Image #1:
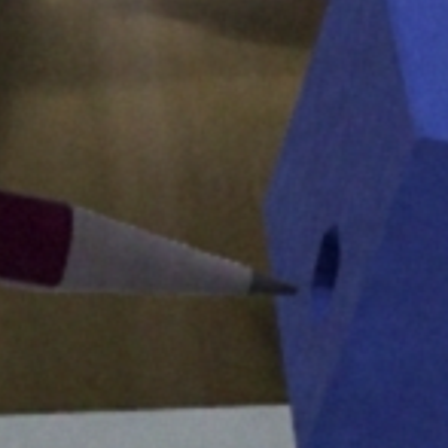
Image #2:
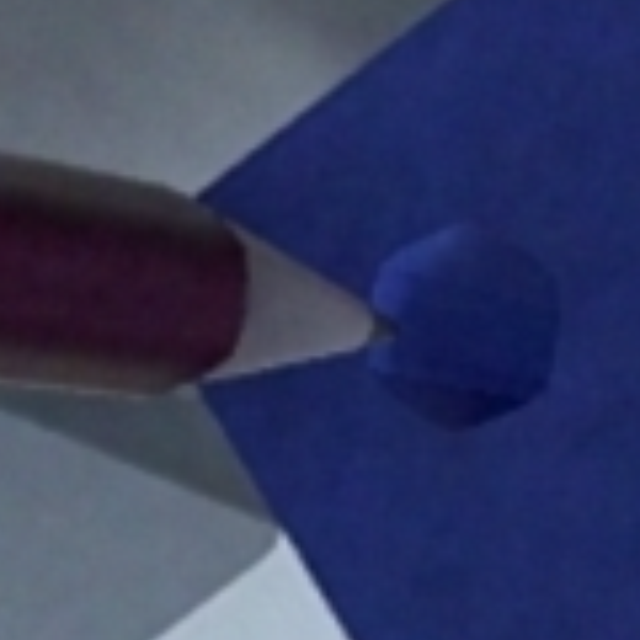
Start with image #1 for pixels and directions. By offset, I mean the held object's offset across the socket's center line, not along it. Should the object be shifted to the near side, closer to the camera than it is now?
No

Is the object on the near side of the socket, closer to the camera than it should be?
Yes

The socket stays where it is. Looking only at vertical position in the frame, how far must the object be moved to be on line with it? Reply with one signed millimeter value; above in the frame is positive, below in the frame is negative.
+1.9 mm

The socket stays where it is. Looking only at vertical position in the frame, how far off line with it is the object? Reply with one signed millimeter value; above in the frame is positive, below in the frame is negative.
-1.9 mm
